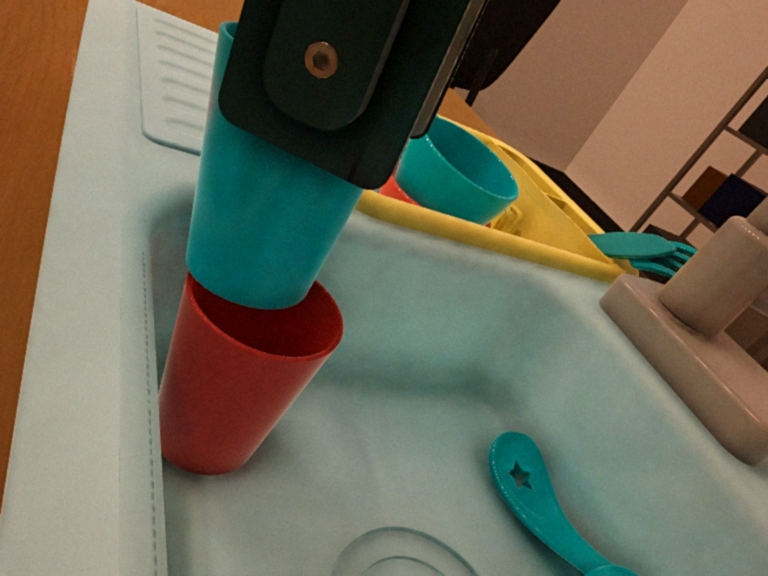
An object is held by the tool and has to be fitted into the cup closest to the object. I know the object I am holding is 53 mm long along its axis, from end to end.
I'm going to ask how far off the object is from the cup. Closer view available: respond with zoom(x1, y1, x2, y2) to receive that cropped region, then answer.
zoom(70, 120, 480, 530)
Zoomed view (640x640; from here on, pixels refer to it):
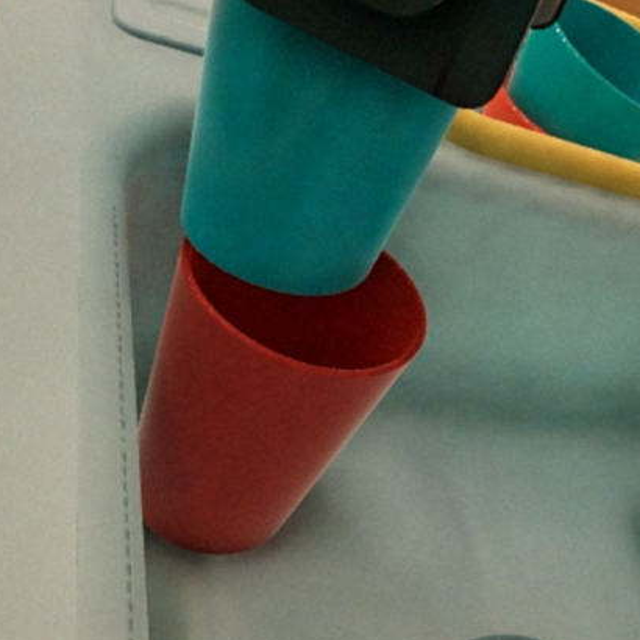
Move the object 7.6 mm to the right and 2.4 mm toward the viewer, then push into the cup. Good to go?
No. Swing the object's tail end 5 degrees to the right and 3 degrees toward the viewer, pivoting on its leading end. Then make that move, and push it straight in.
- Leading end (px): [279, 236]
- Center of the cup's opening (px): [311, 280]
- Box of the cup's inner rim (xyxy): [191, 205, 420, 368]
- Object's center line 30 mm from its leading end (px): [336, 69]
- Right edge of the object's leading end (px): [370, 271]
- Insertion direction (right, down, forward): [-0.46, 0.75, 0.48]
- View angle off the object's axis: 59 degrees
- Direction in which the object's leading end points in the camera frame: [-0.39, 0.80, 0.45]
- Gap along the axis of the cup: 3.5 mm
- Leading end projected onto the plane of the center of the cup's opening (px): [272, 253]
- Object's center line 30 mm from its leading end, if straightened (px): [350, 79]
